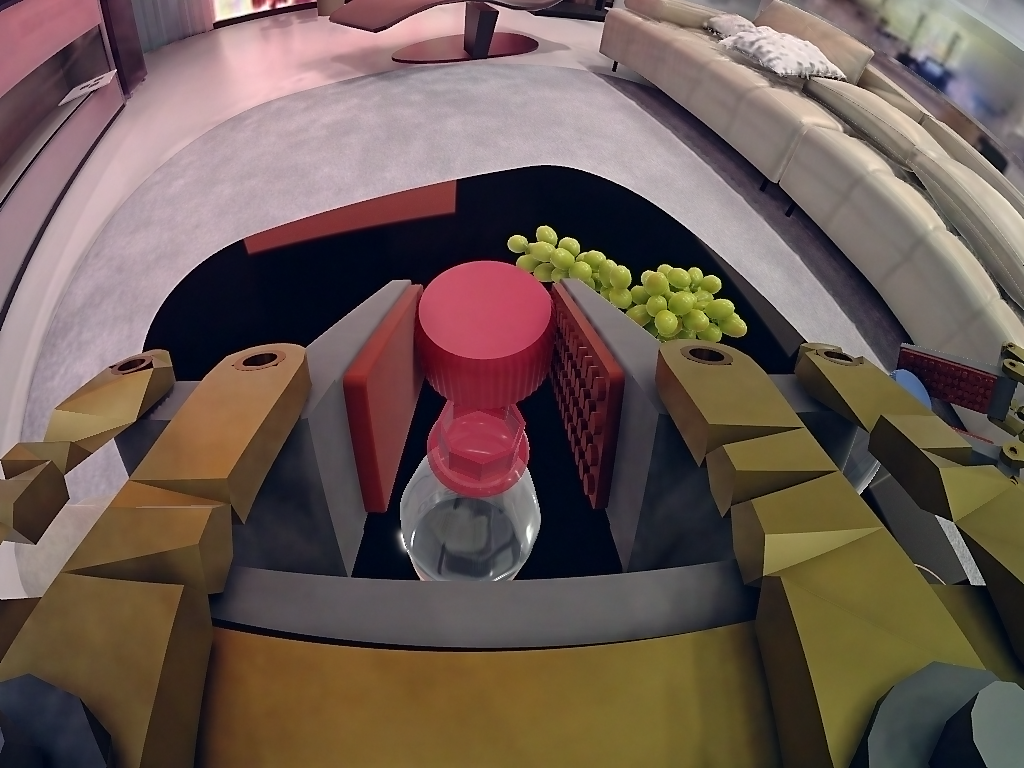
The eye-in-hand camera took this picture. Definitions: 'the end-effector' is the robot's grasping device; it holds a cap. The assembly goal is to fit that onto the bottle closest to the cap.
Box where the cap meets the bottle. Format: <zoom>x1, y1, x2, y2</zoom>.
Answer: <zoom>330, 270, 580, 520</zoom>
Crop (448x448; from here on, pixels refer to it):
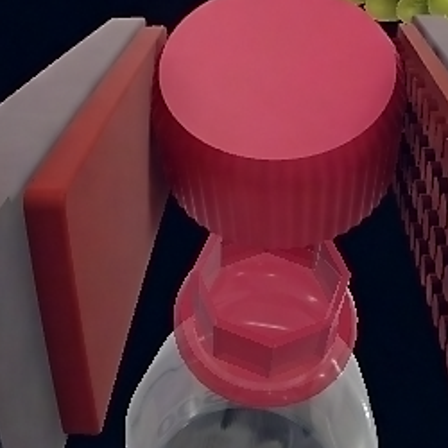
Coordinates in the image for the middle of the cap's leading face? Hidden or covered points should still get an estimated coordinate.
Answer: (279,147)
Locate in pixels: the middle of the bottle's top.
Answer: (271,274)
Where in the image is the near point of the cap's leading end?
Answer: (266,249)
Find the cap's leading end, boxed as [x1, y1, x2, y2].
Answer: [162, 60, 397, 249]
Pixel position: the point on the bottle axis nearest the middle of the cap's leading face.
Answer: (285,164)
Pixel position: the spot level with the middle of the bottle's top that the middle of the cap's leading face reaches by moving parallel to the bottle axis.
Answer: (266,258)
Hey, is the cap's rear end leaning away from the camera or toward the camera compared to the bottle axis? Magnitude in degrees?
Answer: 1° toward
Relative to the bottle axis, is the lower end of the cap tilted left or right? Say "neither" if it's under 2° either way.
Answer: right
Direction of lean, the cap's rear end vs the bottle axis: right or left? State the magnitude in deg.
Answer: 5° left
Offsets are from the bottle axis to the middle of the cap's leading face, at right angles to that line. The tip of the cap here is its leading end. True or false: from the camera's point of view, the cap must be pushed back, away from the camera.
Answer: False
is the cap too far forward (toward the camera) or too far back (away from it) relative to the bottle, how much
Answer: too far back, 2.6 mm
